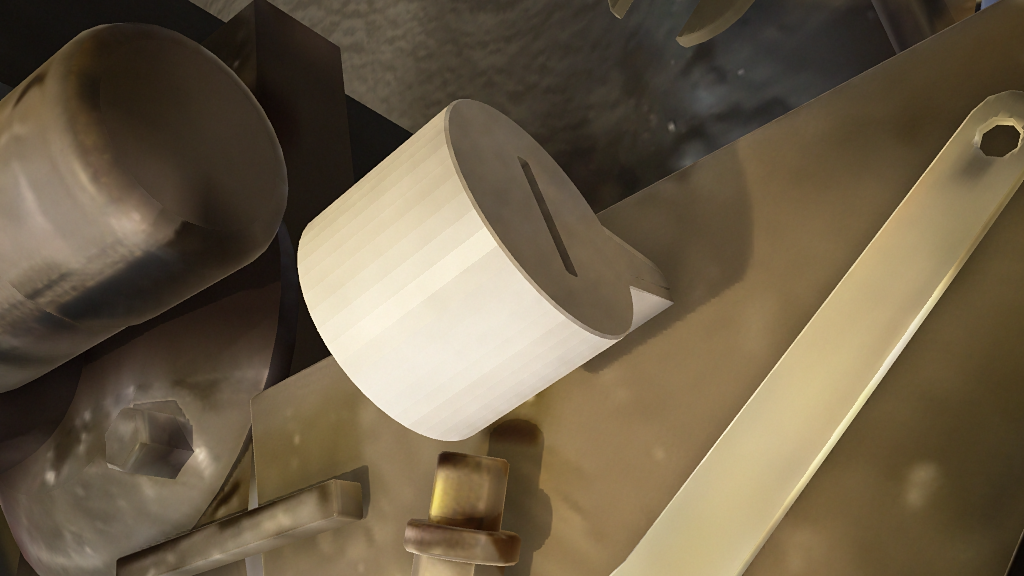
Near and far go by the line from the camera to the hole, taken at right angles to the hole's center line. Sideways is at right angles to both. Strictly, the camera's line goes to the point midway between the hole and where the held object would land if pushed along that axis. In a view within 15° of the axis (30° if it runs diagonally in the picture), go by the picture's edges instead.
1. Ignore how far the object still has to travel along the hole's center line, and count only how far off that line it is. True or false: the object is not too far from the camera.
True
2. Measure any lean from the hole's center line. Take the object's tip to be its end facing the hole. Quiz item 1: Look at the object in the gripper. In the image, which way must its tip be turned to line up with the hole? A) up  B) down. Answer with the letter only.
A
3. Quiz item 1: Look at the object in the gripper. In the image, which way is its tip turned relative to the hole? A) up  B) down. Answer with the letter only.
B
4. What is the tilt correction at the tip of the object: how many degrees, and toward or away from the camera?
19° away from the camera
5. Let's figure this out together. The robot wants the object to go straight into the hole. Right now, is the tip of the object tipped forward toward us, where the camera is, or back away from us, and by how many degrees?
Forward toward us, 19 degrees.
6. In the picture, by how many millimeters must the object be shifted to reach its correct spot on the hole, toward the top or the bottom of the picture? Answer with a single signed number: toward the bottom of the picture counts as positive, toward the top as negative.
+15 mm
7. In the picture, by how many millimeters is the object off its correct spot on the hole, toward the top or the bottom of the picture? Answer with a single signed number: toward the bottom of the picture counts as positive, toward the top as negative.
-15 mm
